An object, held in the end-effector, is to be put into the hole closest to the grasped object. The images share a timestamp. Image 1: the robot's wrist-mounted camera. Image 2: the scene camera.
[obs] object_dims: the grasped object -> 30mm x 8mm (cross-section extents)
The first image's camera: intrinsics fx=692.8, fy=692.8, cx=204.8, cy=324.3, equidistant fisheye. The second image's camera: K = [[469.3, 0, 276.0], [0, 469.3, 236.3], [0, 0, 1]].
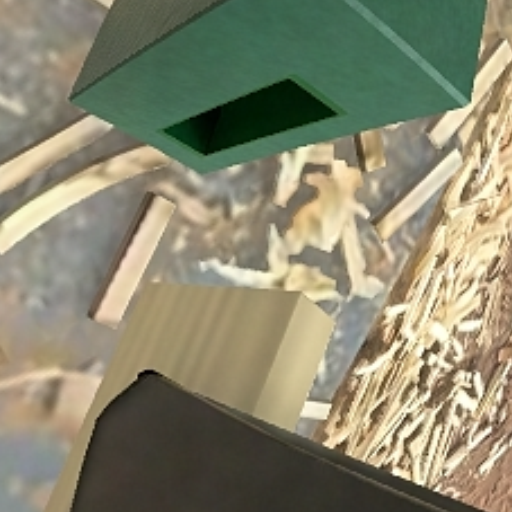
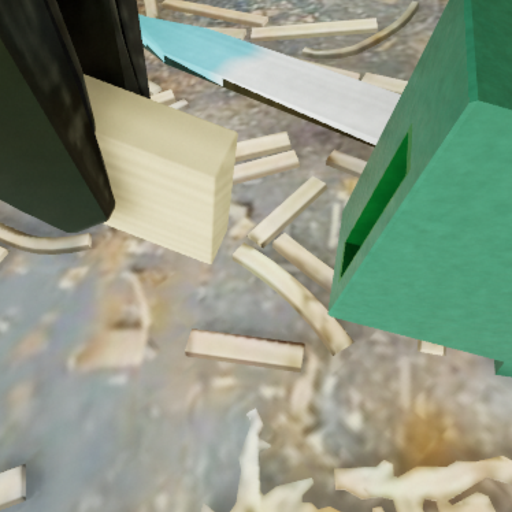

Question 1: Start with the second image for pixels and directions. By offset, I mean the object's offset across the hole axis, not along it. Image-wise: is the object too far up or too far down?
Too far down

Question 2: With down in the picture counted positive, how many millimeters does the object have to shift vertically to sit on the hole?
-5.4 mm

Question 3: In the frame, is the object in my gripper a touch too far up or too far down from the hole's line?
down

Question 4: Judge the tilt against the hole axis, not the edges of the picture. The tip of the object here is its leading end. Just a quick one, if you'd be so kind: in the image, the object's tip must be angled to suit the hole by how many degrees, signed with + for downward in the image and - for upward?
-6°

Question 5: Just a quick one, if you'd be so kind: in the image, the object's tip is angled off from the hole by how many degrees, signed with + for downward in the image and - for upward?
+6°

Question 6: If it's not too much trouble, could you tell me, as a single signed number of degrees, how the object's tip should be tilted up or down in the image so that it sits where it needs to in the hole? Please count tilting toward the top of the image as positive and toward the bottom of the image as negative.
+6°

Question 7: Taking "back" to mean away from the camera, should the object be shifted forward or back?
back

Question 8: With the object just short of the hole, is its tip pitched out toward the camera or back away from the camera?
Out toward the camera
